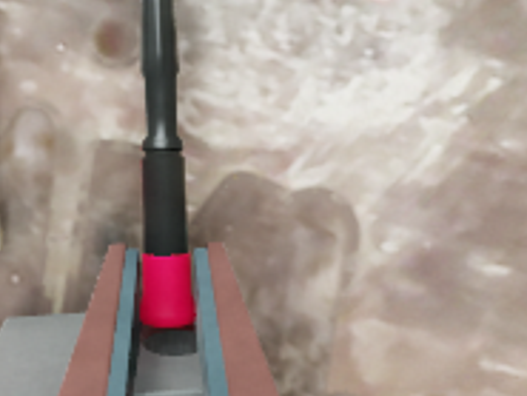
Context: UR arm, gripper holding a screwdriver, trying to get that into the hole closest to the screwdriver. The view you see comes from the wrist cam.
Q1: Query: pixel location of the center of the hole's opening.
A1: (175, 342)
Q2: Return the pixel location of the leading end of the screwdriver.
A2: (168, 318)
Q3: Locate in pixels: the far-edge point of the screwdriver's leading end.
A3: (168, 311)
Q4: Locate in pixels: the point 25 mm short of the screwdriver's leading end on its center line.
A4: (164, 214)
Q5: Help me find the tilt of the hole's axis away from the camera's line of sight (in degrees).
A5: 68.9
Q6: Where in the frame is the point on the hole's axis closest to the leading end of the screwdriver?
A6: (175, 324)
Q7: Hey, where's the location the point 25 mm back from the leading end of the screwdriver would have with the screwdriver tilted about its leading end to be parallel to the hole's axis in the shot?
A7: (163, 215)
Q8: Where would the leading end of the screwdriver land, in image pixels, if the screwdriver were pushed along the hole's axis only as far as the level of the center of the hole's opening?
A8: (168, 335)
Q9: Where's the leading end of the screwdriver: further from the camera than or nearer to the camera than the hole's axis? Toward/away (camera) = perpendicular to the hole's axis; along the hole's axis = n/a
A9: further
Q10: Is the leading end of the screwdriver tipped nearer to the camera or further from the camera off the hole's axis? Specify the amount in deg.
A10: 3.7° nearer
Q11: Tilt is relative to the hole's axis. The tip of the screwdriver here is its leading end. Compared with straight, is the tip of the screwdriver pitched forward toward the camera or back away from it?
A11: The tip is pitched forward toward the camera.
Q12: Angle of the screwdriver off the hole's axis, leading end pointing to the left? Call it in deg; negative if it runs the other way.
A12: 0.5
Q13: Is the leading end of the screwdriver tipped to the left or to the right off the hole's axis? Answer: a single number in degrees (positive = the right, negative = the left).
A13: -0.5
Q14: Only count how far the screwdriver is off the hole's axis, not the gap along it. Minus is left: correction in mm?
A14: 2 mm
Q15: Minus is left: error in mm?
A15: -2 mm
